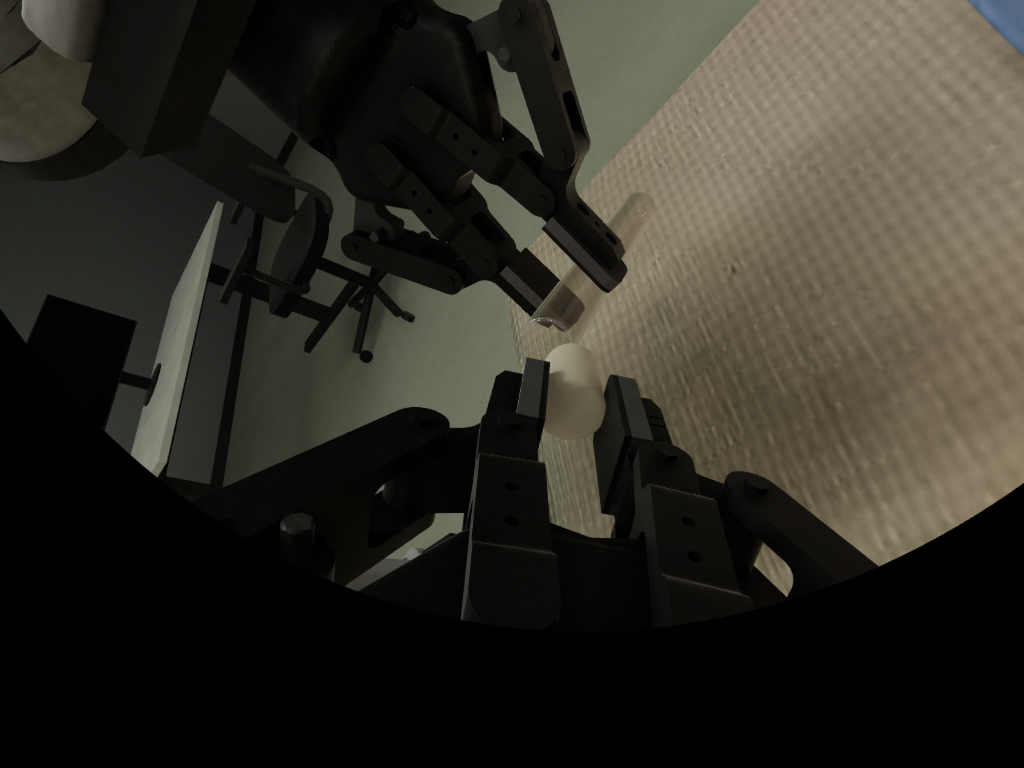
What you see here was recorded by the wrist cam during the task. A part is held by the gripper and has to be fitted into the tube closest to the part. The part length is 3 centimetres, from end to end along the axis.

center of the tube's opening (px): [545, 344]
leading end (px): [570, 366]
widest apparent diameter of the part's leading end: 52 px
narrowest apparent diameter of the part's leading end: 47 px
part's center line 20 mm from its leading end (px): [570, 395]
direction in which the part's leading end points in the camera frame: [0.08, -0.44, 0.89]
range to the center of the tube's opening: 22.1 cm
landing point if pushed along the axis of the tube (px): [584, 341]
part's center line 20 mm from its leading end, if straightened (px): [552, 397]

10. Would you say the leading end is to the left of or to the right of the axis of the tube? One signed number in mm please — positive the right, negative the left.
14

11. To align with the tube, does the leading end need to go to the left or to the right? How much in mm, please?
14 mm left

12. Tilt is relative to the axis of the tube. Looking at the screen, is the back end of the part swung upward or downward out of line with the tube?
upward

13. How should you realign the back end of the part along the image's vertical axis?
Tilt it down

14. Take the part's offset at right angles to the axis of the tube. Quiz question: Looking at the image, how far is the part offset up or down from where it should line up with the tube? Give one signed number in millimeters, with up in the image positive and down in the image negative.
+4 mm

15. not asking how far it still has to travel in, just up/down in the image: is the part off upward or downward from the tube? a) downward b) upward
b

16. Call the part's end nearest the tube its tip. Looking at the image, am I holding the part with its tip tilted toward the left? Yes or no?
Yes

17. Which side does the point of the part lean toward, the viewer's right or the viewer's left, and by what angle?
The viewer's left, 15°
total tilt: 16 degrees
